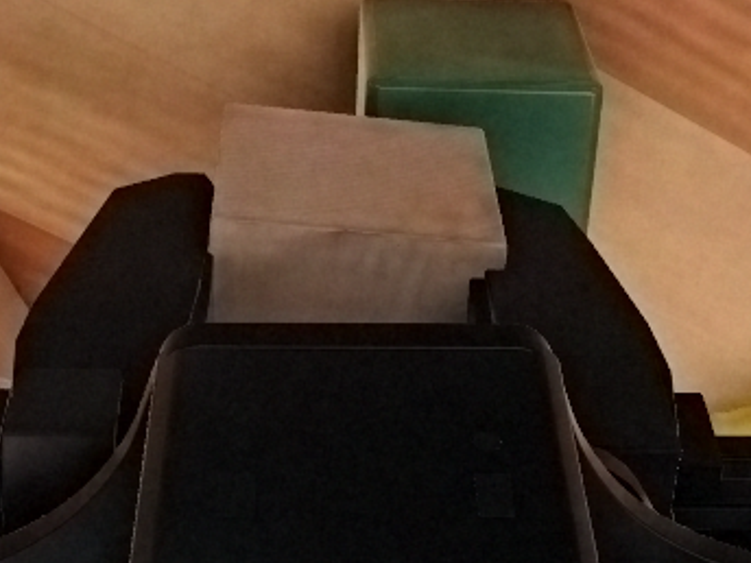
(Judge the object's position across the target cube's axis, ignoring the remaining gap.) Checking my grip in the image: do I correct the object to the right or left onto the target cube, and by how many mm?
Right, 17 mm
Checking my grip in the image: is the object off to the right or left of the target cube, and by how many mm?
Left, 17 mm
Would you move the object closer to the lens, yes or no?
No
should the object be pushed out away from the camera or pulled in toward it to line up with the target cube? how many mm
pushed out away from the camera, 1 mm
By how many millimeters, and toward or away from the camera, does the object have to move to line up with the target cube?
1 mm away from the camera.
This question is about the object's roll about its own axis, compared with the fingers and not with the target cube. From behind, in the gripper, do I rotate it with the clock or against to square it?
against
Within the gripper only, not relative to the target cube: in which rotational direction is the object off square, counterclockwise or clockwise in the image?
Clockwise
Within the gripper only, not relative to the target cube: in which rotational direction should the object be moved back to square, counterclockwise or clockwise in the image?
Counterclockwise
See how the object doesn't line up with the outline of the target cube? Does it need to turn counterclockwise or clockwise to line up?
counterclockwise
